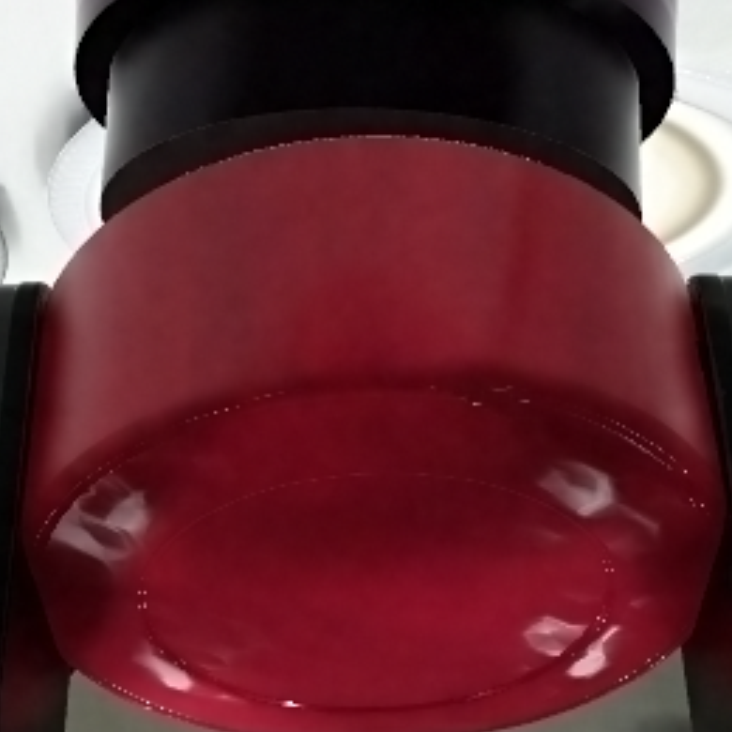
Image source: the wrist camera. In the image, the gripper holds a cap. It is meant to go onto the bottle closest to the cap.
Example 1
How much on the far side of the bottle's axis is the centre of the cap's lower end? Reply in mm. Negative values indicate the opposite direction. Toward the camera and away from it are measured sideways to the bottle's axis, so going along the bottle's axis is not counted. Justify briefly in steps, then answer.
Leading end at [367, 363], bottle at [370, 229]
Gap along the axis ≈ 11.0 mm
Pushed straight on, it lands at [371, 230]
Its miss has a component of 1.2 px farther from the camera
Scale that way ≈ 4.87 px/mm
Offset = 1.2 / 4.87 = 0.2 mm
=> 0.2

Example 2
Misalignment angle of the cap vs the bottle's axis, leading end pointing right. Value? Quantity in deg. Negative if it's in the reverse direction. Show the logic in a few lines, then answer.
Leading end at [367, 363]
20 mm back along its center line: [376, 592]
If it were straight, that would be at [361, 625]
The difference has a component of 14.2 px right
At about 14.07 px/mm, that's 14.2 / 14.07 = 1.0 mm
Its rear end leans asin(1.0 / 20) = 3° that way, so its leading end points left
=> -3

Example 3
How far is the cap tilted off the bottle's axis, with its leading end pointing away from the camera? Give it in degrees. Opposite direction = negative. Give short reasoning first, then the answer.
If it were straight, the cap would be seen about 72° from end-on
It's seen about 52° from end-on
Its rear end leans 72 - 52 = 20° closer to the camera, so its leading end points farther from the camera
=> 20
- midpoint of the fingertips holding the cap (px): [368, 325]
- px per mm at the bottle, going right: 12.8
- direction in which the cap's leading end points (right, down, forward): [-0.03, -0.79, 0.61]
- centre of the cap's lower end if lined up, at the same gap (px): [367, 362]
